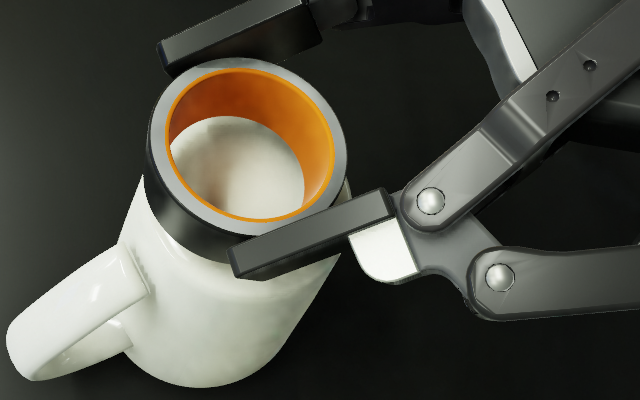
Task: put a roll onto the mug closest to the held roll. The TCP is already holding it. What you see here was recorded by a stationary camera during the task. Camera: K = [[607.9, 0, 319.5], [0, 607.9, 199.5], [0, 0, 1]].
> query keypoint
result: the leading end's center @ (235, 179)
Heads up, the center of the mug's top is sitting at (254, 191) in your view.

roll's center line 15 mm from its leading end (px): (246, 153)
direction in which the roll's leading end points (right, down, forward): [-0.30, 0.39, 0.87]
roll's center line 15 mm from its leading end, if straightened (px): (246, 153)
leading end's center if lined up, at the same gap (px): (261, 177)
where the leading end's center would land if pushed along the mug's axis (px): (229, 193)
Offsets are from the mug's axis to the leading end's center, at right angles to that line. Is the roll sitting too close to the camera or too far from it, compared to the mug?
Too close
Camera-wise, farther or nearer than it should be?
Nearer
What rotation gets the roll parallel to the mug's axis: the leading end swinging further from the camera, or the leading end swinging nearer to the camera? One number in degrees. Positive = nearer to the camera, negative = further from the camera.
0
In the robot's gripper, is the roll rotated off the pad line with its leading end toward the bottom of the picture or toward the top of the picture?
down
